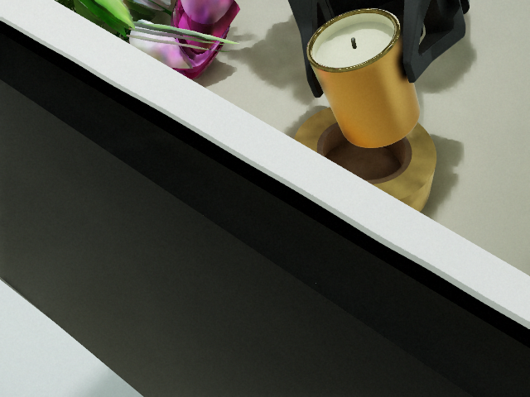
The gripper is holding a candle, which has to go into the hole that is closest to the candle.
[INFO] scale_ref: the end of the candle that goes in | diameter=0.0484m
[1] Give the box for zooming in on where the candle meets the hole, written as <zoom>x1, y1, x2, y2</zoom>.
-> <zoom>290, 30, 490, 230</zoom>
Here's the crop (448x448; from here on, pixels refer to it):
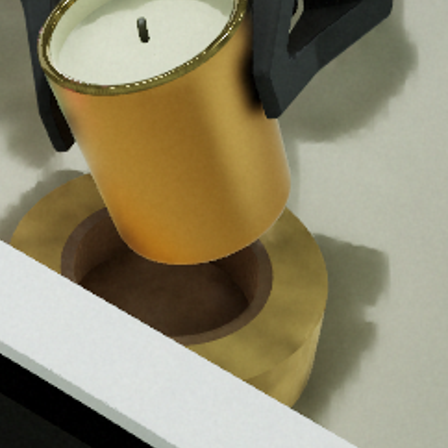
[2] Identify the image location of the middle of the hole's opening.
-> (166, 268)
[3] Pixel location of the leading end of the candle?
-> (204, 204)
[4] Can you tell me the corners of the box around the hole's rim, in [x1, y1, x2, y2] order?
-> [73, 204, 259, 336]
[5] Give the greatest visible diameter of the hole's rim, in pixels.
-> 187
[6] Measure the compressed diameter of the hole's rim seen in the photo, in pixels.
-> 130
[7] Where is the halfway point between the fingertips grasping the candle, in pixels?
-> (157, 116)
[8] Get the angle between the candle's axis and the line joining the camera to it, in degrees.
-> 49
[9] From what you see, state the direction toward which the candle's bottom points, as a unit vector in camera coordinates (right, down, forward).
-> [0.35, 0.65, 0.68]
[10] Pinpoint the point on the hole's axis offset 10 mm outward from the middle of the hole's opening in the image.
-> (169, 241)
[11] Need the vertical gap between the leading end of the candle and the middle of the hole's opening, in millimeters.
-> 24.5
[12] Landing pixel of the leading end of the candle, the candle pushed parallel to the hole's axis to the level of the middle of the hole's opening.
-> (195, 270)
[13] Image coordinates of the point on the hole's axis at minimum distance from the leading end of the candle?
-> (174, 202)
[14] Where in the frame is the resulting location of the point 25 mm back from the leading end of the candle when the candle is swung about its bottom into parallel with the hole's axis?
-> (214, 132)
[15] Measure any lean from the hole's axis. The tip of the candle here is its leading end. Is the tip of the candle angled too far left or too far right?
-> Too far right
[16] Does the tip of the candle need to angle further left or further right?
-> Further left
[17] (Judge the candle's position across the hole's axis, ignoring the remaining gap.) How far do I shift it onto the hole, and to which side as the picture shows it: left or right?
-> 7.9 mm to the left
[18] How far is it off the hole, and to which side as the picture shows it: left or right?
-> 7.9 mm to the right
